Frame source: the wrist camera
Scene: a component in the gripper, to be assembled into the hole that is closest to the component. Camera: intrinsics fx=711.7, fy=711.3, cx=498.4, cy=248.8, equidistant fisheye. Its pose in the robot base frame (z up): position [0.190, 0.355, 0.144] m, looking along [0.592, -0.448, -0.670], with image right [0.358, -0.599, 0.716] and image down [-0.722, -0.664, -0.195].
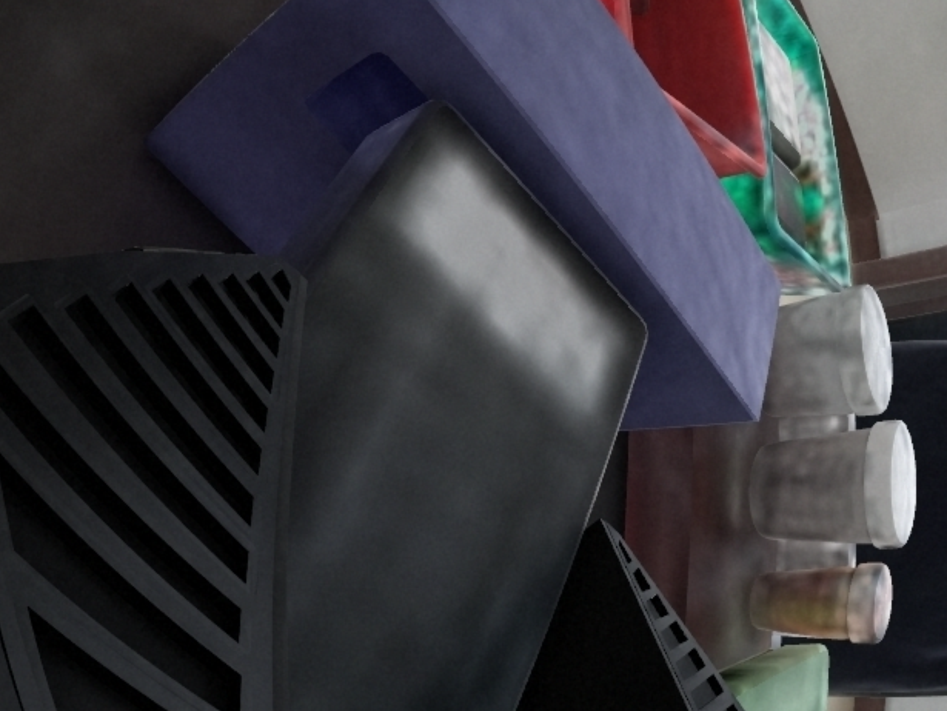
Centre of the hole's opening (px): (465, 207)
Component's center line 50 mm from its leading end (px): (378, 516)
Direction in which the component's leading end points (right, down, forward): [0.36, -0.71, 0.60]
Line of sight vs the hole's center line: 52.0 degrees
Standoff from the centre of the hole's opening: 1.8 mm

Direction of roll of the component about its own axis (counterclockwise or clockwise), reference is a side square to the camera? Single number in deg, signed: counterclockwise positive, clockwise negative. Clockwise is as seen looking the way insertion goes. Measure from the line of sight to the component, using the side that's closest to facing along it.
-33.6

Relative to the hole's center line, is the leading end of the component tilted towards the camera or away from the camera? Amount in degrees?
Away, 0.8 degrees

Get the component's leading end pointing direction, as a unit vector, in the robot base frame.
[1.00, -0.01, -0.01]

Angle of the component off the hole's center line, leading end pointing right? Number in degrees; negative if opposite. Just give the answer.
+0.5

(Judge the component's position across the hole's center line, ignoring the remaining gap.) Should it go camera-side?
No.

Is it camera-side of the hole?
Yes.

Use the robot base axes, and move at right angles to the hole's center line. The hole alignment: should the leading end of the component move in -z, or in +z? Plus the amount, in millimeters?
-z, 7.9 mm

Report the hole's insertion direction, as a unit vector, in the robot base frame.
[1.00, 0.00, 0.00]

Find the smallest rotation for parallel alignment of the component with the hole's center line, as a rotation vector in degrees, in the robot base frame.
[0, 0, 1]
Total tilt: 0.9 degrees
